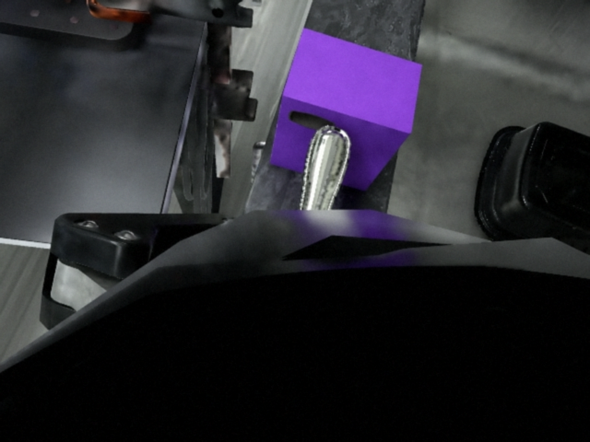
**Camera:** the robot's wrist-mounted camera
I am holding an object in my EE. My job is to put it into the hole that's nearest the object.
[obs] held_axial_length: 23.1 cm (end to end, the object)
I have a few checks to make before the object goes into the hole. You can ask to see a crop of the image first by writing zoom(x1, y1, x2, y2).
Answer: zoom(250, 100, 390, 240)
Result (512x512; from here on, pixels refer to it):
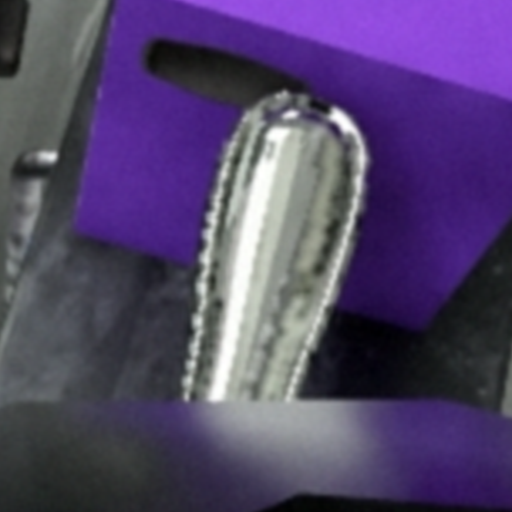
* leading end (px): (311, 101)
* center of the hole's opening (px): (226, 78)
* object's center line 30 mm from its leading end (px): (258, 307)
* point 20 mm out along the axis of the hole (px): (192, 202)
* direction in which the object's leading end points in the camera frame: [0.25, -0.94, 0.23]
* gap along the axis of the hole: 1.7 mm
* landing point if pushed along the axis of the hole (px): (313, 91)
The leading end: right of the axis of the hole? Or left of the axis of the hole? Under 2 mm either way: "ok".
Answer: right
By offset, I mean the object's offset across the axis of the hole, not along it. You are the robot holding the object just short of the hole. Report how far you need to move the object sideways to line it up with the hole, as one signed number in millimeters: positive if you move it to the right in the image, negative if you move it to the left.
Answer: -11.9 mm
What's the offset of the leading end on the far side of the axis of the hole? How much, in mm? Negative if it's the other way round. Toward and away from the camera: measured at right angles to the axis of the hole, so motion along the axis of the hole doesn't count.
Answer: -2.0
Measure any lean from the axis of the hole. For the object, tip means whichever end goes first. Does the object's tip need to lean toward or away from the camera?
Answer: It needs to lean away from the camera.
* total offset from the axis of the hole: 12.1 mm
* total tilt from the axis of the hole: 8°
